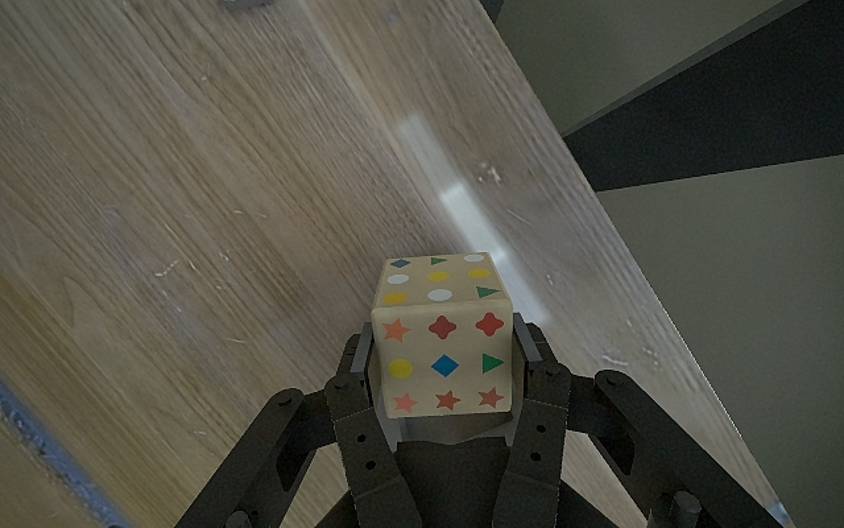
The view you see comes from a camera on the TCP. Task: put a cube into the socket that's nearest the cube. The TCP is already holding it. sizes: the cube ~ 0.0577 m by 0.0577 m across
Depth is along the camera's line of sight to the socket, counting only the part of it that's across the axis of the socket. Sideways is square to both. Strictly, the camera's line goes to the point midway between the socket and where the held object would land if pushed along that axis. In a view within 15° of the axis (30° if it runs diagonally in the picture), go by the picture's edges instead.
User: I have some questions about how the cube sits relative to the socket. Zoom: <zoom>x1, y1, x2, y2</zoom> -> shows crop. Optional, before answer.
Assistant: <zoom>370, 208, 690, 528</zoom>
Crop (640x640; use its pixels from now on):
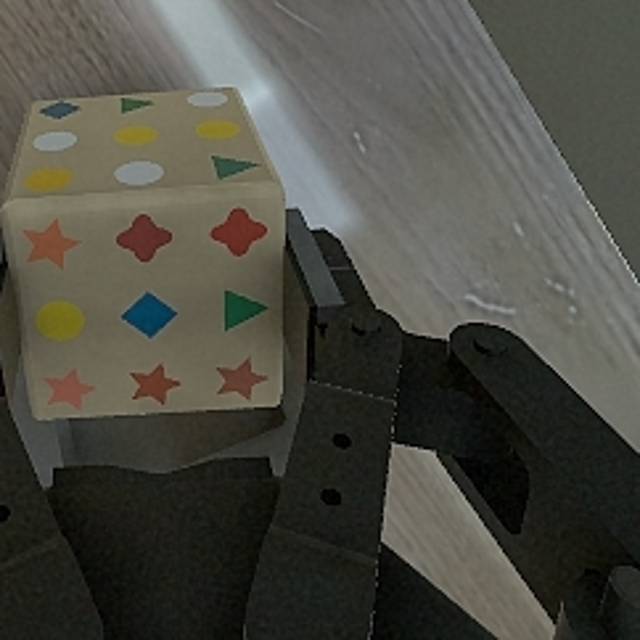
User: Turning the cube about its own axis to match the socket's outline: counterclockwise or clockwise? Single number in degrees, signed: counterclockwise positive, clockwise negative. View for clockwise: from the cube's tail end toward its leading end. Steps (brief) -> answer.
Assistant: Across its leading end, its midline runs from [42, 340] to [257, 327]
Matched to the socket, that would run from [43, 354] to [252, 314]
So it's rolled about 11° clockwise
Answer: 11
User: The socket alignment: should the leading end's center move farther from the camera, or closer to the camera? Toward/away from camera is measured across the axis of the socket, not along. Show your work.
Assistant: Leading end at [149, 333], socket at [147, 363]
Gap along the axis ≈ 16.1 mm
Pushed straight in, it lands at [164, 361]
Its miss has a component of 7.8 px closer to the camera
Scale that way ≈ 3.28 px/mm
Offset = 7.8 / 3.28 = 2.4 mm
Answer: Farther
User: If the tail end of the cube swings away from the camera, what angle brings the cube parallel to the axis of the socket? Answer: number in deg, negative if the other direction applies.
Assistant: -15
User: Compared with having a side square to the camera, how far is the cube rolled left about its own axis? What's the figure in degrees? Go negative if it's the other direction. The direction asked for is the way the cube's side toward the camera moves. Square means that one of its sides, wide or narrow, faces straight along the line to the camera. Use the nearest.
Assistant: 0
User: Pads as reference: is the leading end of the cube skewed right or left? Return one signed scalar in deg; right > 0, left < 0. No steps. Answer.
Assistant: 0
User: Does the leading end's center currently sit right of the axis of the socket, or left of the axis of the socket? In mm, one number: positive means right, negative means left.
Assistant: 4.4
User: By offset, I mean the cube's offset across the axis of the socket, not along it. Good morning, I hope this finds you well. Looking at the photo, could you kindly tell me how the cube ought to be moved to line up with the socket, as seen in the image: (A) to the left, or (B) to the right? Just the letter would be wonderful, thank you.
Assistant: A
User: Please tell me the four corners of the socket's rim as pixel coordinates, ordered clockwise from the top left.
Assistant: [32, 315], [207, 243], [291, 422], [72, 511]
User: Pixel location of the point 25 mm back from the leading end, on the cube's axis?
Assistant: [144, 253]
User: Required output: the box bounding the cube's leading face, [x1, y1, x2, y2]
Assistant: [32, 264, 281, 424]
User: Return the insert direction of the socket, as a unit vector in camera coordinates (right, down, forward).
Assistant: [0.30, 0.68, 0.66]
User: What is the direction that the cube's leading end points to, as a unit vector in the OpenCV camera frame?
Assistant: [0.08, 0.92, 0.38]
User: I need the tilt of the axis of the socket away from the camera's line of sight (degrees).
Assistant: 30
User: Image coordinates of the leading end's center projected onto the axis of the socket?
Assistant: [131, 335]
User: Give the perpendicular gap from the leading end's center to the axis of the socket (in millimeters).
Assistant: 5.0
